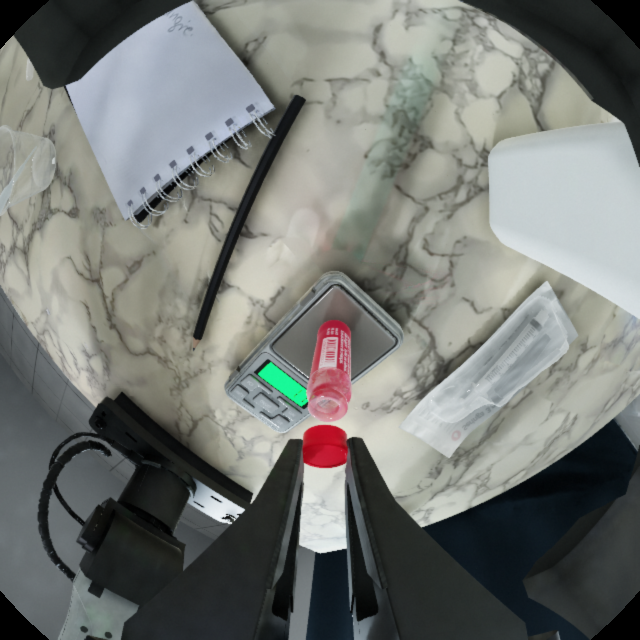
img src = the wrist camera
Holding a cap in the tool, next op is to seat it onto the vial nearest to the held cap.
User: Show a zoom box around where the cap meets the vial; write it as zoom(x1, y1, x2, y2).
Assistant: zoom(280, 370, 380, 470)
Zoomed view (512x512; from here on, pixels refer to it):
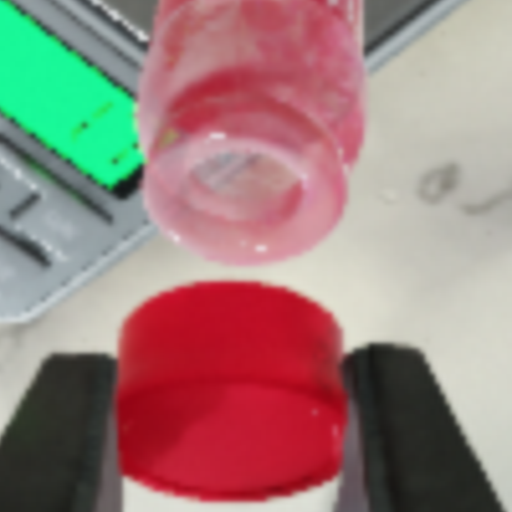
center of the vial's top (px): (243, 200)
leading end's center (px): (231, 340)
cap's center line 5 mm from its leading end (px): (230, 399)
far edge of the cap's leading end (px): (224, 396)
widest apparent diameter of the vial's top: 206 px
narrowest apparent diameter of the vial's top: 147 px
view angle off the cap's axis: 57°
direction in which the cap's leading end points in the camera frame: [0.02, -0.56, 0.83]
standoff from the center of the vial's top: 11.4 mm
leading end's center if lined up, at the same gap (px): (232, 311)
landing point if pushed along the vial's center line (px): (242, 230)

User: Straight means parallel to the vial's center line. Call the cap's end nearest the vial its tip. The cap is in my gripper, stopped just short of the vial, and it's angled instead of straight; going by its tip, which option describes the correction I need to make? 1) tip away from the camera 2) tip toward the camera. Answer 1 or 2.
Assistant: 1

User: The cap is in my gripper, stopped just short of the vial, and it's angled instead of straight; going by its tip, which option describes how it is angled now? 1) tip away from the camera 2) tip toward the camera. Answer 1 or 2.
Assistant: 2

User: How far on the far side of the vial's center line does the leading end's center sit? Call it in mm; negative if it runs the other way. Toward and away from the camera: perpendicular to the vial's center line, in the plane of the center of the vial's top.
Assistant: 3.2

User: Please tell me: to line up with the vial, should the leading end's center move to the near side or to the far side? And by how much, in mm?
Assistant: near side, 3.2 mm

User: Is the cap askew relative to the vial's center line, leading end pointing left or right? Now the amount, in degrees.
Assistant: left, 4°
